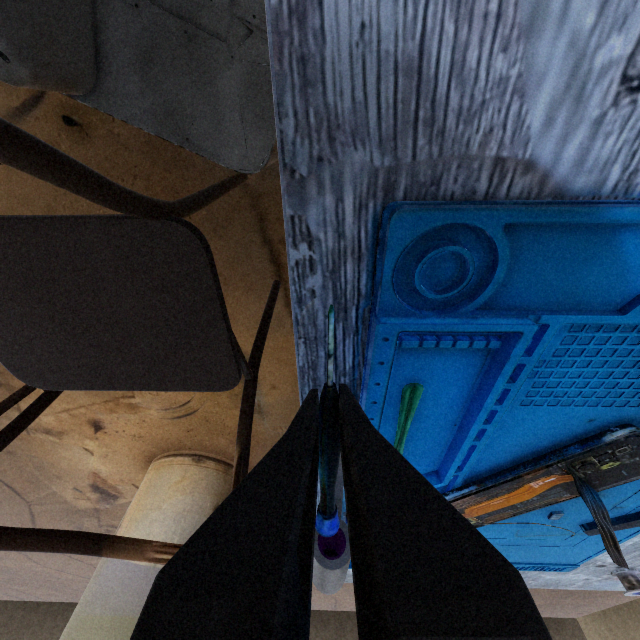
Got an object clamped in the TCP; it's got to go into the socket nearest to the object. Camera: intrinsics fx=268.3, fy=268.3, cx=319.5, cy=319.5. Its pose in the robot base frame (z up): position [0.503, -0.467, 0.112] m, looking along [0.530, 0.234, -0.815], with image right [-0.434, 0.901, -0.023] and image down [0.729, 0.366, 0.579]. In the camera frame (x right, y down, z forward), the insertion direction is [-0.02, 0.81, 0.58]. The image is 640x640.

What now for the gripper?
Swing the object's rear end 3 degrees to the right and 14 degrees nearer to the camera, pivoting on its leading end. Shift the object 3.4 mm to the right. Then guide it straight in.
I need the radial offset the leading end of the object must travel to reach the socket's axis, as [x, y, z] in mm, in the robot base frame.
[-1.4, 3.1, 0.4]
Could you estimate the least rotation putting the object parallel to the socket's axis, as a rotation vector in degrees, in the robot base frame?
[-6, 13, -1]
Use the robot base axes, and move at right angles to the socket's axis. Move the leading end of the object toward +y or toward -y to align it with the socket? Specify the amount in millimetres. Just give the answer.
+y, 3.1 mm
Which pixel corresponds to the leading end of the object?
[327, 524]
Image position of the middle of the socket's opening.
[331, 541]
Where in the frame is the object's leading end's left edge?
[314, 522]
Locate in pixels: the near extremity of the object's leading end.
[325, 538]
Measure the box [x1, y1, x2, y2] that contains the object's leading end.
[314, 511, 339, 538]
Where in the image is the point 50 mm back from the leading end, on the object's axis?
[328, 450]
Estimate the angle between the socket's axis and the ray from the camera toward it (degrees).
15 degrees
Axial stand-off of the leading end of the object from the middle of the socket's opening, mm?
23.9 mm
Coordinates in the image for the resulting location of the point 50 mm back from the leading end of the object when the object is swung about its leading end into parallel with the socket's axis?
[330, 478]
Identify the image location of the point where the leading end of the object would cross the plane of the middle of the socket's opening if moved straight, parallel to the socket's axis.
[325, 540]
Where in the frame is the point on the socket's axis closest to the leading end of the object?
[333, 525]
